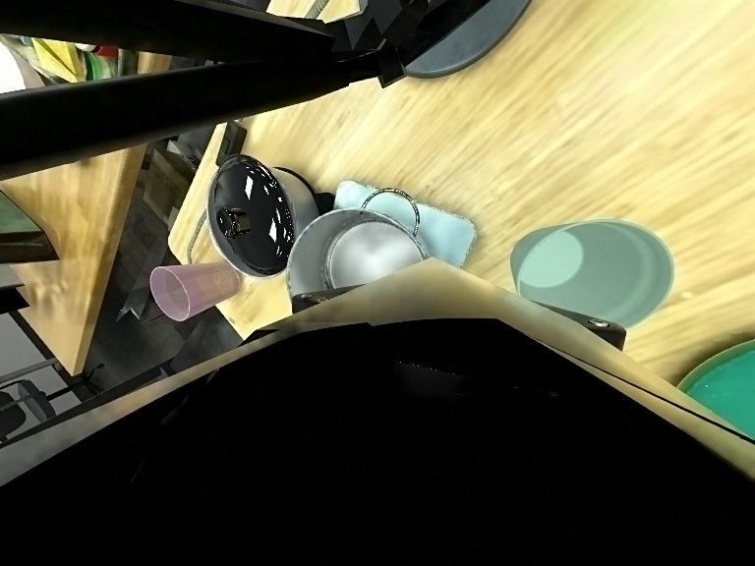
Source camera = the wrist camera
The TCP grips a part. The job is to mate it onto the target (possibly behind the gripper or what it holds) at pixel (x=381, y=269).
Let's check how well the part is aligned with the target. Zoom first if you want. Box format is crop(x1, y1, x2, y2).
crop(190, 90, 540, 440)
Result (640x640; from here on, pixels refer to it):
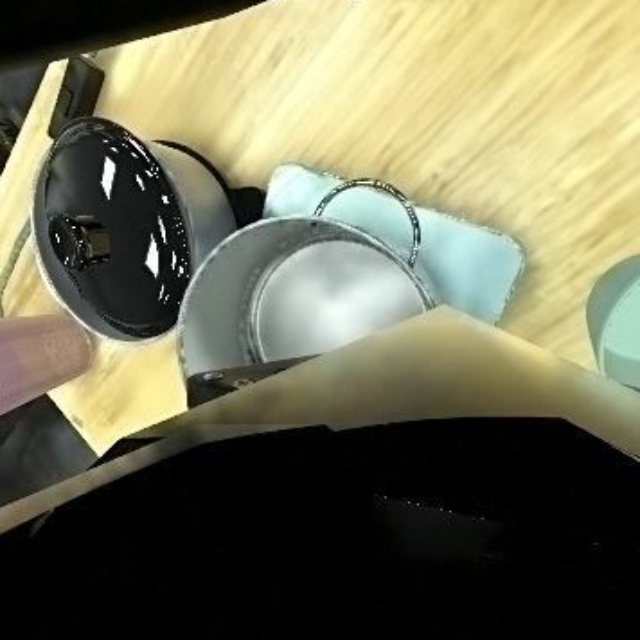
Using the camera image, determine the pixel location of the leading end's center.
(338, 333)
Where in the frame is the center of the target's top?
(350, 327)
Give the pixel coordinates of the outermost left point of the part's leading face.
(250, 327)
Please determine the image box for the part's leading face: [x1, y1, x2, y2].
[251, 233, 436, 420]
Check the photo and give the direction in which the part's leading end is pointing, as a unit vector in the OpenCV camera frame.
[0.25, -0.29, 0.92]
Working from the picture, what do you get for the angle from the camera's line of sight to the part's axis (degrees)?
21.0
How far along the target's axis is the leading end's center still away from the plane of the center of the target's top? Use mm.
Unclear at this size: roughly 5 to 30 mm. A closer look would help.
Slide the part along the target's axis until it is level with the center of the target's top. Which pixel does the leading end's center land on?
(351, 324)
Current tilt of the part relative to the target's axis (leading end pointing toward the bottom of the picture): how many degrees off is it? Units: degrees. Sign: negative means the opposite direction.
-0.1
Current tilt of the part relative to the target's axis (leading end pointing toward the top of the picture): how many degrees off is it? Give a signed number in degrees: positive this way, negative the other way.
0.1
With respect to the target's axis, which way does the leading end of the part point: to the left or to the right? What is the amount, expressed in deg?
5.5° left
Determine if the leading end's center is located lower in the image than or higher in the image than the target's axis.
higher
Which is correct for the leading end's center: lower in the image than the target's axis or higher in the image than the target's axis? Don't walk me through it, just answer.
higher
